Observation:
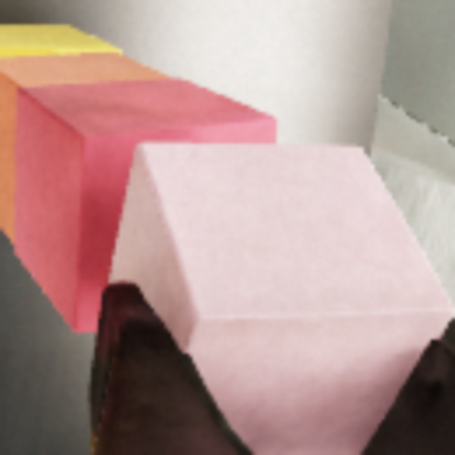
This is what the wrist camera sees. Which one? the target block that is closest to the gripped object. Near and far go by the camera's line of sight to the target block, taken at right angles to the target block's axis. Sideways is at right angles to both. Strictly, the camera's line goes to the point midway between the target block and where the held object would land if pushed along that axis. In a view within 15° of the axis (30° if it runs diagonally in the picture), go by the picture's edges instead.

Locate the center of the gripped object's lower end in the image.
(227, 235)

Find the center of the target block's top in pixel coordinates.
(180, 227)

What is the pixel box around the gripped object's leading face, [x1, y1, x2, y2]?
[98, 138, 362, 318]

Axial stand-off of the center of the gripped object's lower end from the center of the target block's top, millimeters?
14.2 mm

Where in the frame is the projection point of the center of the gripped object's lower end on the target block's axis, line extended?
(223, 261)

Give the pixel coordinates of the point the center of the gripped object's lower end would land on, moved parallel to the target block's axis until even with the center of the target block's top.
(183, 203)

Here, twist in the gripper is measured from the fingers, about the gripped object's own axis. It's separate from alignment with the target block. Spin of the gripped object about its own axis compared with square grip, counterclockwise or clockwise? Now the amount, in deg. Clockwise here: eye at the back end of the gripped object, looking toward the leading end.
0°

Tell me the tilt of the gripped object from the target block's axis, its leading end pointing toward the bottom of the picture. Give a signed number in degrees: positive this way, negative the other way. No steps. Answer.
-22

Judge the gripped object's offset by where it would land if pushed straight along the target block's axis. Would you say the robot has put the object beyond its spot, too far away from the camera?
No

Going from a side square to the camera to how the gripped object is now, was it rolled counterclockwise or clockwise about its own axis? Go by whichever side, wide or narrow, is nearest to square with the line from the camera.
Clockwise

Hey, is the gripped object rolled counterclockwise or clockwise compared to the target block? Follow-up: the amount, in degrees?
0°
